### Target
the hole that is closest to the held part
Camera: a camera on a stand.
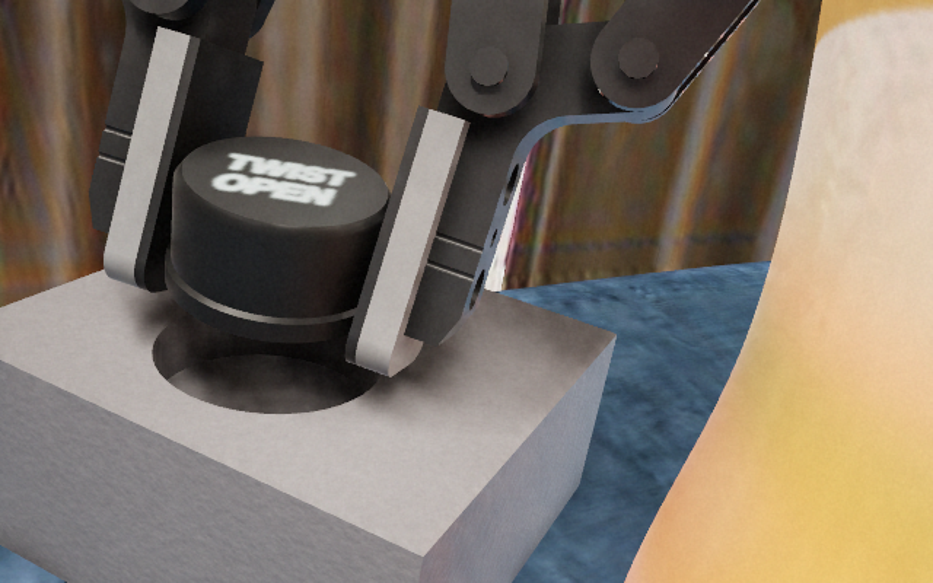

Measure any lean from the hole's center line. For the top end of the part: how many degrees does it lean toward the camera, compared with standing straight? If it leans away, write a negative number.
+7°
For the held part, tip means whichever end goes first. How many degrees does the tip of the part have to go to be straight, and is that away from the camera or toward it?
7°, toward the camera
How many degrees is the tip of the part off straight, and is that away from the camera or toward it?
7°, away from the camera
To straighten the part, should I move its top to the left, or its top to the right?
Top to the left
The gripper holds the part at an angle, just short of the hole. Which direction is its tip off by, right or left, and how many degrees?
Left, 2 degrees
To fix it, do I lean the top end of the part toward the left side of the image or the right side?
Left side
